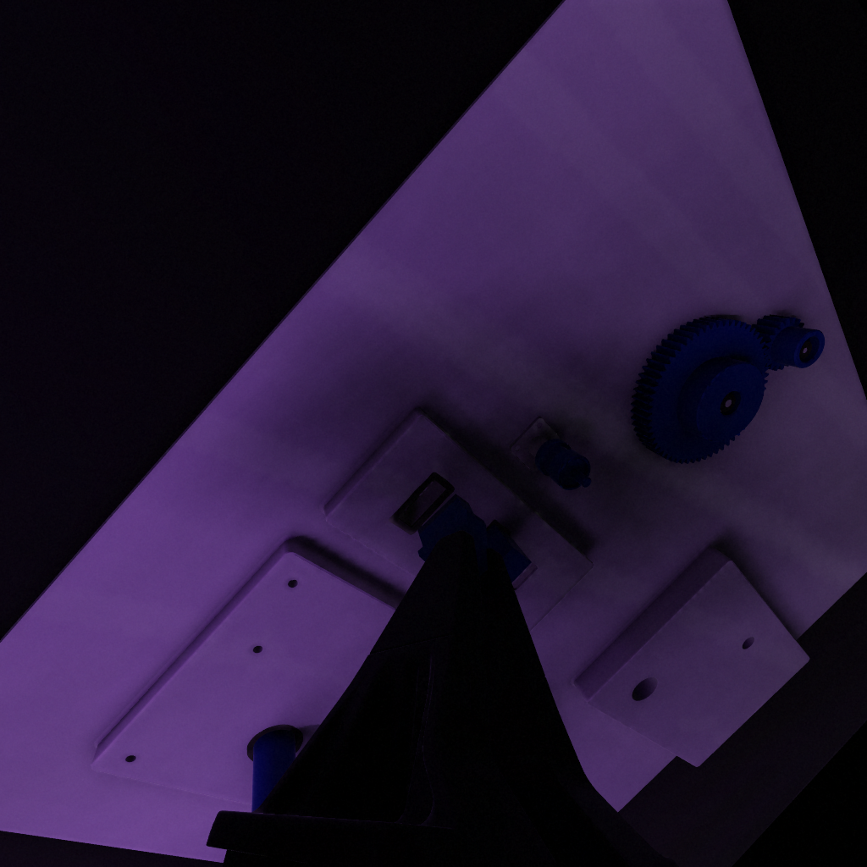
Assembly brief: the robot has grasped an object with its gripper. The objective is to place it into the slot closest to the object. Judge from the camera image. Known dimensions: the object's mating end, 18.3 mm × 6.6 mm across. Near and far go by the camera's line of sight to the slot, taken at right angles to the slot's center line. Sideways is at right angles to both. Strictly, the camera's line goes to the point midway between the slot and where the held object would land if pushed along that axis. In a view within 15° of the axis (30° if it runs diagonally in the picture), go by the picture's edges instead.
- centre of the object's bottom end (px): (442, 516)
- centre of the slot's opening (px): (422, 503)
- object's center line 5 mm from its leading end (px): (446, 526)
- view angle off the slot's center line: 35°
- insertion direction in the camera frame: [-0.31, -0.36, 0.88]
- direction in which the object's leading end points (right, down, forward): [-0.24, -0.48, 0.84]
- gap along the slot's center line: 15.7 mm
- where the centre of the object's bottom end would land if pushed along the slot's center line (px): (428, 493)
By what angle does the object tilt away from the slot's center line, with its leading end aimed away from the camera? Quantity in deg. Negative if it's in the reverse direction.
-5
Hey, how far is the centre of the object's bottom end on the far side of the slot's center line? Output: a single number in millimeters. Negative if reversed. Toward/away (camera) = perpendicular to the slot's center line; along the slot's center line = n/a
-2.3
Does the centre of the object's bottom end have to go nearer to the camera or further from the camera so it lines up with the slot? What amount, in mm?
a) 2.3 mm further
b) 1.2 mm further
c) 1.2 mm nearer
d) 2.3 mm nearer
a
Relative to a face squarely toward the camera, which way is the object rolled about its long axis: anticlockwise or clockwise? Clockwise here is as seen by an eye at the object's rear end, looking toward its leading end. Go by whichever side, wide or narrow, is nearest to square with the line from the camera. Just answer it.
anticlockwise
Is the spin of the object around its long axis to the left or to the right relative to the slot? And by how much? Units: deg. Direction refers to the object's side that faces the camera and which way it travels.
left, 2°
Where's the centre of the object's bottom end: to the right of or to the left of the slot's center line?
right
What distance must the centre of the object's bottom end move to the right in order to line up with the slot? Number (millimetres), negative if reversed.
-3.7
